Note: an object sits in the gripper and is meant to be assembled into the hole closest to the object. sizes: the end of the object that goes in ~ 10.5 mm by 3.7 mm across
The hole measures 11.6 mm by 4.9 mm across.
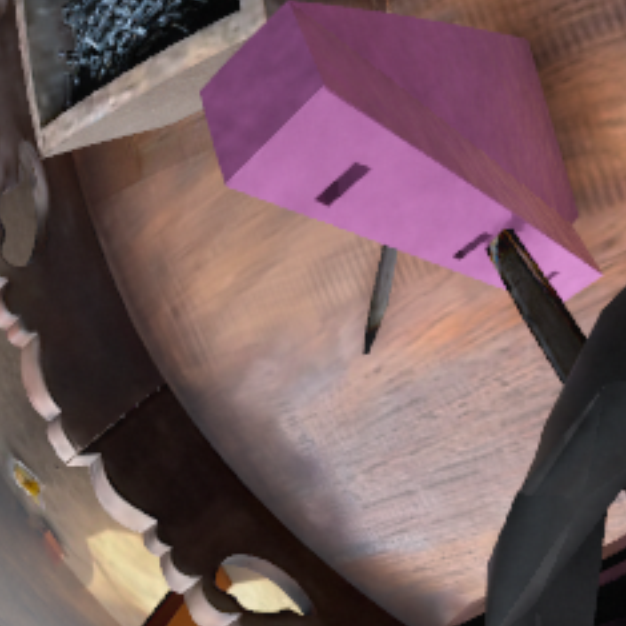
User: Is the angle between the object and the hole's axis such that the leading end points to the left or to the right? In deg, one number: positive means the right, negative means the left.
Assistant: 0.1

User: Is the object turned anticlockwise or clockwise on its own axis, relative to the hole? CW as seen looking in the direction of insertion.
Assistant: anticlockwise

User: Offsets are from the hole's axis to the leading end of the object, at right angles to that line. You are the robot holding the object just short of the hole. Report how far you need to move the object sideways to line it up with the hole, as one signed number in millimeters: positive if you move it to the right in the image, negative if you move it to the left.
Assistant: -7.0 mm

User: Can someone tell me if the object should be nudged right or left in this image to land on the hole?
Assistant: It should be nudged left.

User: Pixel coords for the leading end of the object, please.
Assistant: [498, 238]

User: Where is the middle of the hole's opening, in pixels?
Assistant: [472, 245]

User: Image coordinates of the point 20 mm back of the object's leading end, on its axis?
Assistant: [534, 299]

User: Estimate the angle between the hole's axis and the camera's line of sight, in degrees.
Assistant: 64.6

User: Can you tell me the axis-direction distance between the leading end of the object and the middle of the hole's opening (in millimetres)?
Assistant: 1.3

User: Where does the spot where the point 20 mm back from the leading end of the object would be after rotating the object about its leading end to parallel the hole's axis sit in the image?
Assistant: [534, 299]

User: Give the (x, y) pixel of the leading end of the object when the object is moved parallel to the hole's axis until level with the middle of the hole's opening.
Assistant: [496, 235]

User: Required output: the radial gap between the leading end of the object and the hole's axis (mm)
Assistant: 7.3
